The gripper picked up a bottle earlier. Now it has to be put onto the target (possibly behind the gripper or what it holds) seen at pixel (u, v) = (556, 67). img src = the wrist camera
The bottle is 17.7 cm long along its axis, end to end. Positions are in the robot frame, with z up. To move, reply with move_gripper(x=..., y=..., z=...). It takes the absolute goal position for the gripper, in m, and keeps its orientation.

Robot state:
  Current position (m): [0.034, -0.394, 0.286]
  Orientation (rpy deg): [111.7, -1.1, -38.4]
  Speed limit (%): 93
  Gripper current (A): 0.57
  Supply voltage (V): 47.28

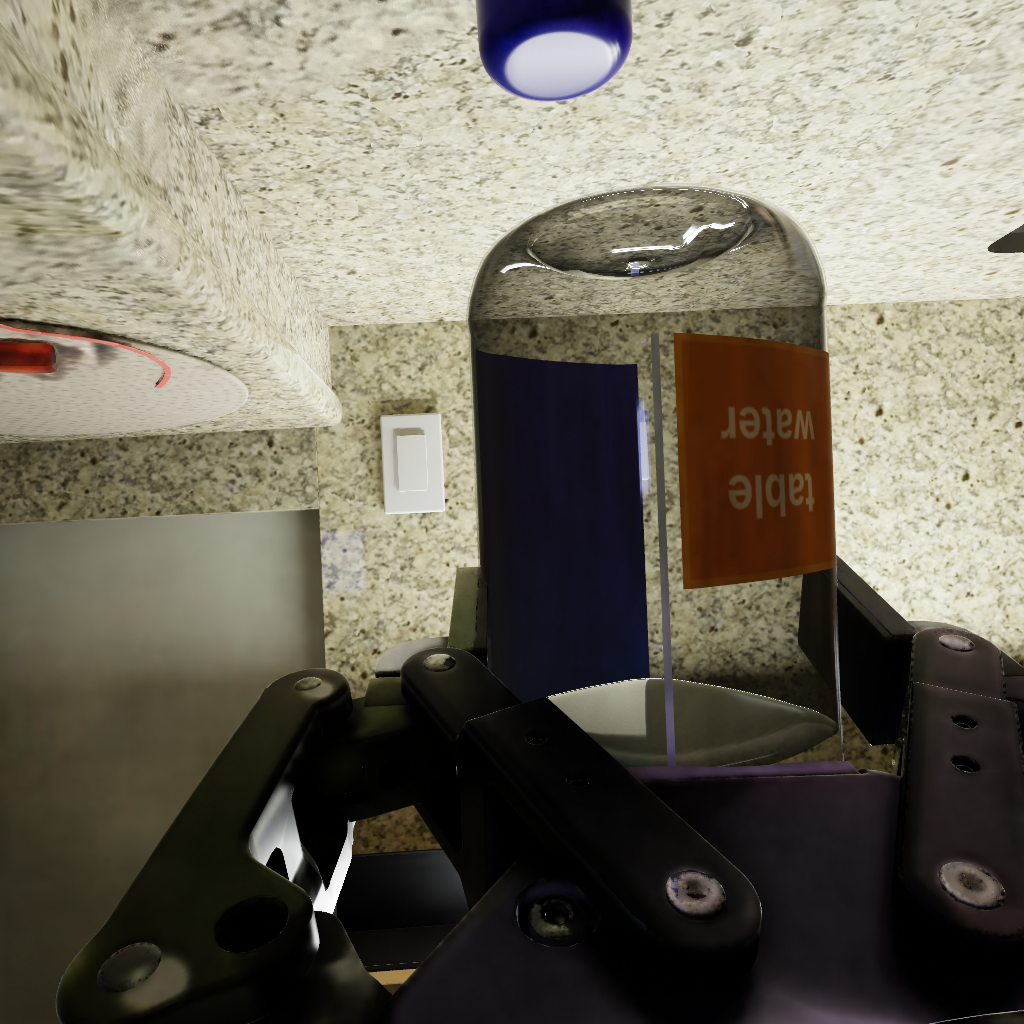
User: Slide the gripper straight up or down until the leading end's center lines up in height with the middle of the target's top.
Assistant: move_gripper(x=0.034, y=-0.394, z=0.252)
